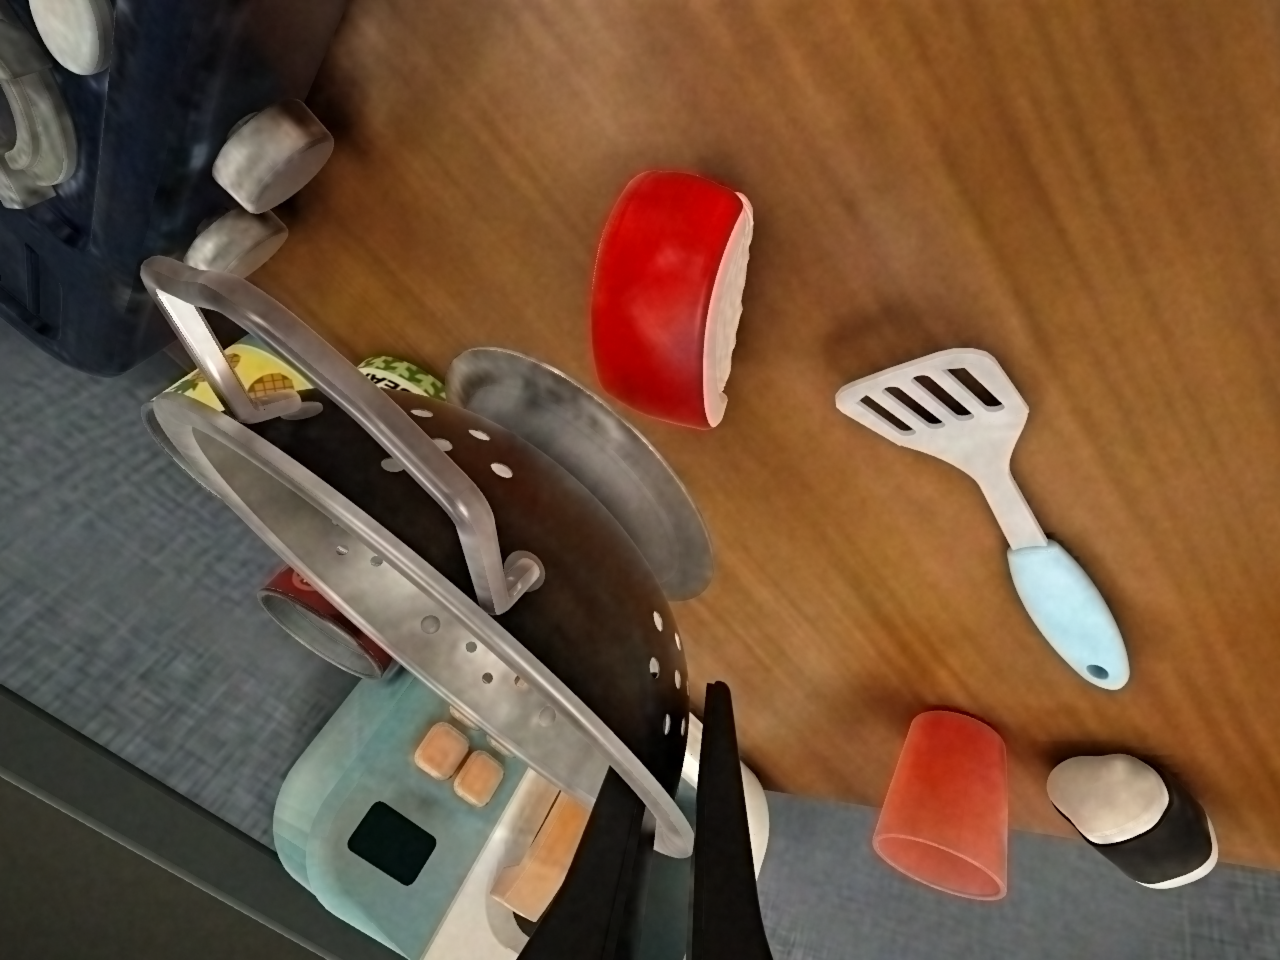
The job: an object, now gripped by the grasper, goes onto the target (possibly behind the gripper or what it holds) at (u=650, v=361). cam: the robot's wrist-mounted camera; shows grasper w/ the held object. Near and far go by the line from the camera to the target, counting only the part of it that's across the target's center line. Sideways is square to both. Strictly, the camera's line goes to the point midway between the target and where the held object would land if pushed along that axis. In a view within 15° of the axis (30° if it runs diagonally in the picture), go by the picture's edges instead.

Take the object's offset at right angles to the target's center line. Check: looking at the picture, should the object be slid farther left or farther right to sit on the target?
Farther left
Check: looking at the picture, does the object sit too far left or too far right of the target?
Too far right
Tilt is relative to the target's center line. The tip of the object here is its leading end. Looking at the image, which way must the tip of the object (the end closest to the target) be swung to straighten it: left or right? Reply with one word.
left
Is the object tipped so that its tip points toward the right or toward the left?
Its tip points toward the right.
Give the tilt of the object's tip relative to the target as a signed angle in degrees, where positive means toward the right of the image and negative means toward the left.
+6.2°
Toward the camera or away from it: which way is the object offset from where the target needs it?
Away
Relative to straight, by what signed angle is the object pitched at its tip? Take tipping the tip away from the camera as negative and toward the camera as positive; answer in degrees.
+9.4°
